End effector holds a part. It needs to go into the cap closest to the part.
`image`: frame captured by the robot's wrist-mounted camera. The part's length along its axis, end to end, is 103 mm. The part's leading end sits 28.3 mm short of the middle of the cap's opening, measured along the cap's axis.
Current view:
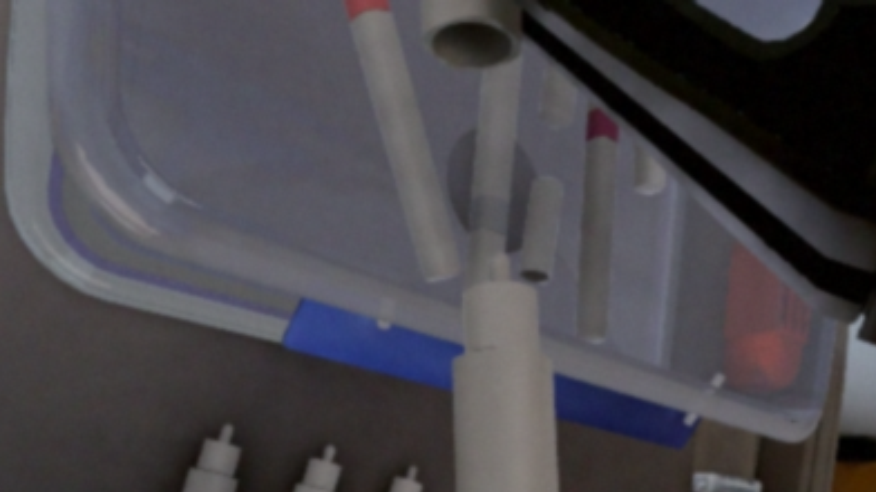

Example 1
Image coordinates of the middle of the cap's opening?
(472, 45)

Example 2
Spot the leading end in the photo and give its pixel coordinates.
(498, 252)

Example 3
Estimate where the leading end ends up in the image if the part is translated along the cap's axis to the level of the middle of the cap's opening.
(496, 44)

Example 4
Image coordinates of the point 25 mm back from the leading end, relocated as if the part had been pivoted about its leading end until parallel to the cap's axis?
(499, 431)

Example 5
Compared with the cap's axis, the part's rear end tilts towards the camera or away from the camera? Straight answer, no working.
towards

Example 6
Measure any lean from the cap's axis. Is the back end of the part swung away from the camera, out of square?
No

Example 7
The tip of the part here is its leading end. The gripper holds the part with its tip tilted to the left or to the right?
The tip is tilted to the left.

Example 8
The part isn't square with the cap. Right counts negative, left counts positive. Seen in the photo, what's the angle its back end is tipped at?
-2°
